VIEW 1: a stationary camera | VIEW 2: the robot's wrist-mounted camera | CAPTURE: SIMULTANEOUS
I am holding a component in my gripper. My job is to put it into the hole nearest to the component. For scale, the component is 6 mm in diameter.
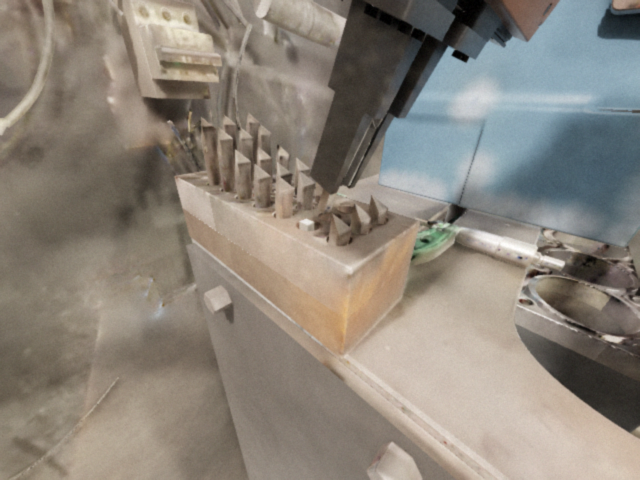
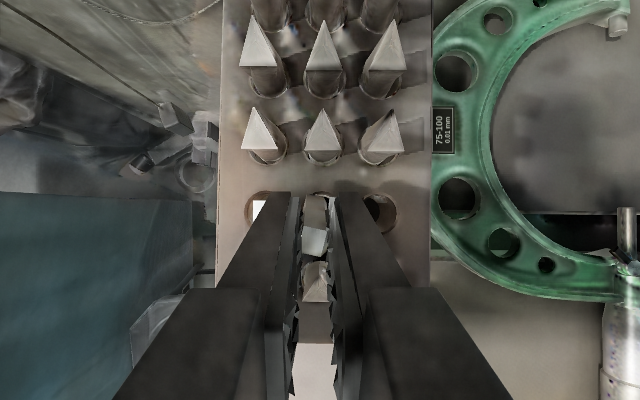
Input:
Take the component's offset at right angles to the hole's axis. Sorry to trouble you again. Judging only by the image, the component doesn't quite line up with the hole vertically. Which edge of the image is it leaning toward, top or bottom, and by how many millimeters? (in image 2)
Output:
Top, 2 mm

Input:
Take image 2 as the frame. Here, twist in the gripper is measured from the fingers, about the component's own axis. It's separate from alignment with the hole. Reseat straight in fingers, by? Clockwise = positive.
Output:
-13°

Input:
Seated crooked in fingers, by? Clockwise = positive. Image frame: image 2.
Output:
+13°

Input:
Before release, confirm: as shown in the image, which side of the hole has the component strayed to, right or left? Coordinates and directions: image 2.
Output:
Left

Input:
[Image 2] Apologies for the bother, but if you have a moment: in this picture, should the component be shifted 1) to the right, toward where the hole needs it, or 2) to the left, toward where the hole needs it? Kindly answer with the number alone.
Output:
1

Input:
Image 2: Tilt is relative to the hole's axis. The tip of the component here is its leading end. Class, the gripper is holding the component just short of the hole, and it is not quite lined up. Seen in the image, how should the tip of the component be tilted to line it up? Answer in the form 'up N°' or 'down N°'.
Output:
down 17°
